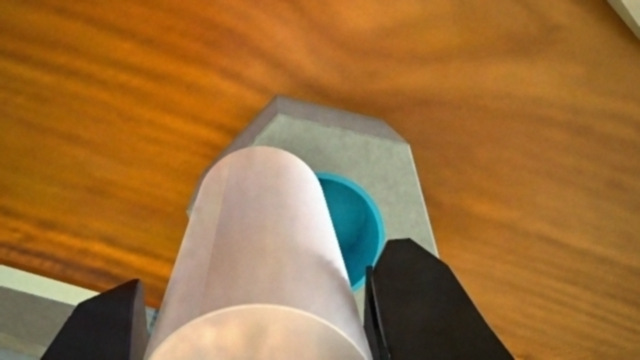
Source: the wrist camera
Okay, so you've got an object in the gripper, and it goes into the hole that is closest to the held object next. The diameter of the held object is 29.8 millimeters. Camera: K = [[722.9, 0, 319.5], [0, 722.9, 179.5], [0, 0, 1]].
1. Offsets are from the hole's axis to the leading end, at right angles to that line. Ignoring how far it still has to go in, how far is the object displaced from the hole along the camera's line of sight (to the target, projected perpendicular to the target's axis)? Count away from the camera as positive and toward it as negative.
-16 mm
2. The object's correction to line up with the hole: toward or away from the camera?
Away
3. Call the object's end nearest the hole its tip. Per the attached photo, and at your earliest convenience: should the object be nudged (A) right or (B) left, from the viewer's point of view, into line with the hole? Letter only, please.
A
